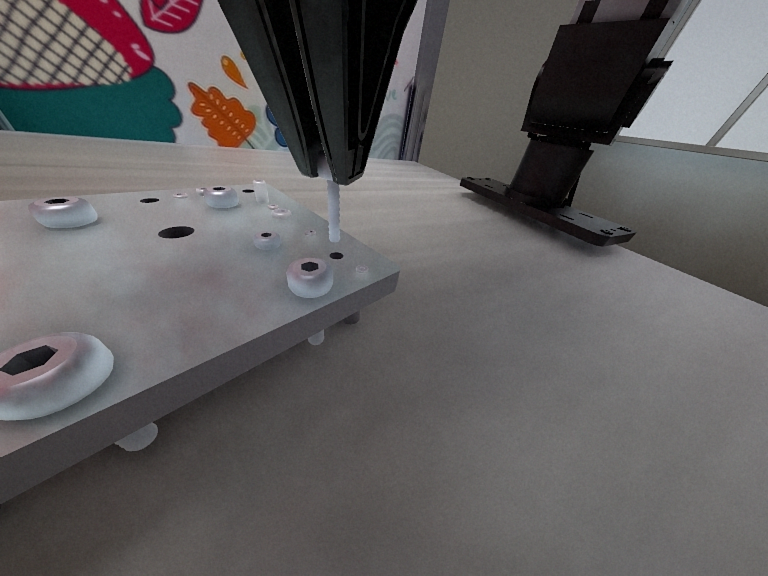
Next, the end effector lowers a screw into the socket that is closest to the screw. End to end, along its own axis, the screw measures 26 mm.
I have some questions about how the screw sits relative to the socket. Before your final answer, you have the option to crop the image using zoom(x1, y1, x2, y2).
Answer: zoom(270, 150, 400, 280)
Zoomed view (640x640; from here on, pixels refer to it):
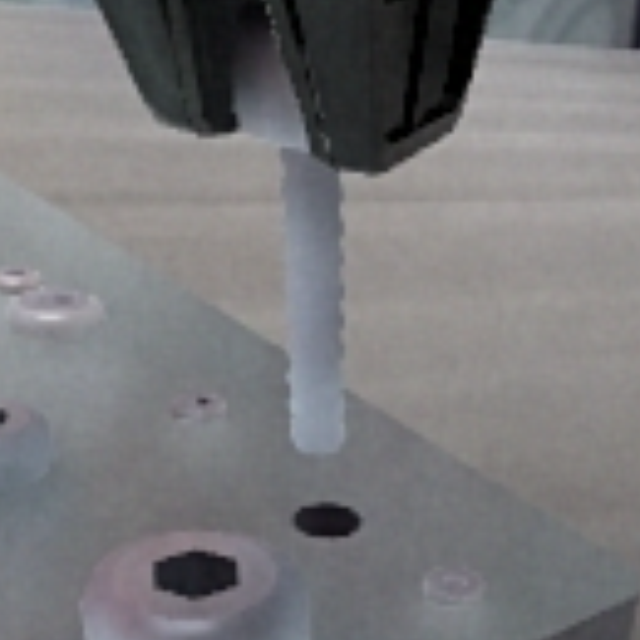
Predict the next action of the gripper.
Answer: Move the screw 0.6 mm to the right and 2.0 mm away from the viewer. Then slide it straight in.
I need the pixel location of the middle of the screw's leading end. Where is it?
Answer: [318, 444]
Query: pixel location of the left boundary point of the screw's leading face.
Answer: [290, 443]
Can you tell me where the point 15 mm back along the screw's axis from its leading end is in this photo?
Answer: [312, 211]
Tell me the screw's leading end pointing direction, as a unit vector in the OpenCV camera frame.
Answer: [-0.11, 0.79, 0.60]
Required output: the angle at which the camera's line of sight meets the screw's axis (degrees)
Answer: 64 deg
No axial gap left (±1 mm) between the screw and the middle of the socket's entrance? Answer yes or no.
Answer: no
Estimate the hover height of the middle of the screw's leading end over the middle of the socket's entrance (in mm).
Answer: 7.1 mm
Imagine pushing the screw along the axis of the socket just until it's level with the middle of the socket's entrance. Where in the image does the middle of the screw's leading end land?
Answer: [319, 534]
